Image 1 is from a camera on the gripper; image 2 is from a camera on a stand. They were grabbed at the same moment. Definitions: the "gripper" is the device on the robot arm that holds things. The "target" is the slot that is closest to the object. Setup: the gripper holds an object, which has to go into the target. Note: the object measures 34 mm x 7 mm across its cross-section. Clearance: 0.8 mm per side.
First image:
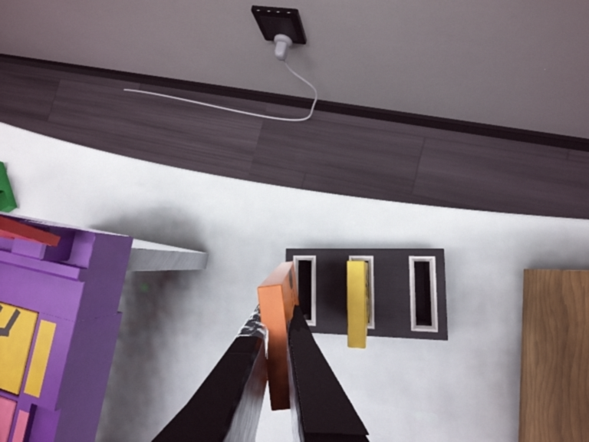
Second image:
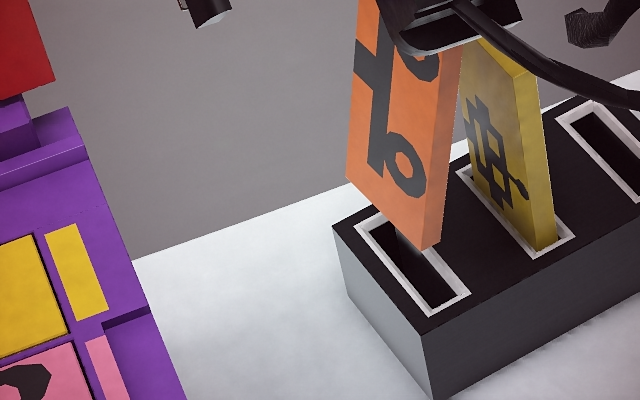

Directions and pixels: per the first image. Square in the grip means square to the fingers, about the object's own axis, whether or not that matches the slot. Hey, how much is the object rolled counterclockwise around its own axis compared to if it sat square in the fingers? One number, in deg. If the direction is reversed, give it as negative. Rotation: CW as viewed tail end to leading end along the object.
8

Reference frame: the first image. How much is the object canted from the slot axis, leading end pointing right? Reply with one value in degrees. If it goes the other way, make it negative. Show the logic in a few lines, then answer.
Leading end at [291, 293]
50 mm back along its center line: [285, 313]
If it were straight, that would be at [262, 302]
The difference has a component of 22.6 px right
At about 2.41 px/mm, that's 22.6 / 2.41 = 9.4 mm
Its tail end leans asin(9.4 / 50) = 11° that way, so its leading end points left
=> -11

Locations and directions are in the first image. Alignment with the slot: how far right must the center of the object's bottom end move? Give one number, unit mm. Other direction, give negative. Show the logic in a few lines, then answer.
Leading end at [291, 293], slot at [304, 289]
Gap along the axis ≈ 23.1 mm
Pushed straight in, it lands at [299, 290]
Its miss has a component of 4.4 px left
Scale that way ≈ 1.62 px/mm
Offset = 4.4 / 1.62 = 2.7 mm
=> 2.7

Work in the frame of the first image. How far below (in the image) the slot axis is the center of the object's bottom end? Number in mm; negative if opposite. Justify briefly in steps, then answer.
Leading end at [291, 293], slot at [304, 289]
Gap along the axis ≈ 23.1 mm
Pushed straight in, it lands at [299, 290]
Its miss has a component of 0.4 px down in the image
Scale that way ≈ 1.68 px/mm
Offset = 0.4 / 1.68 = 0.2 mm
=> 0.2

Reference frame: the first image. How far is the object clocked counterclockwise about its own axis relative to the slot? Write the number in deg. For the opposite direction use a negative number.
7

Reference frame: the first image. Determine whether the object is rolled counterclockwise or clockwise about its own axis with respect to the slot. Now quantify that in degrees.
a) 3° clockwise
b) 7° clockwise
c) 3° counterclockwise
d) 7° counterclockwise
d

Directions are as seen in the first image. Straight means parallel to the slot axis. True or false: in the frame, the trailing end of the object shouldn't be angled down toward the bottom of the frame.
True
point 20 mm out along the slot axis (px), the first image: [297, 292]
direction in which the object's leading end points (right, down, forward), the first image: [0.03, 0.05, 1.00]
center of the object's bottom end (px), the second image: [392, 209]
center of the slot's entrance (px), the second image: [411, 259]
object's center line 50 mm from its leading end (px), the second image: [405, 75]
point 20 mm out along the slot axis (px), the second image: [401, 211]
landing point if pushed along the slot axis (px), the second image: [403, 264]
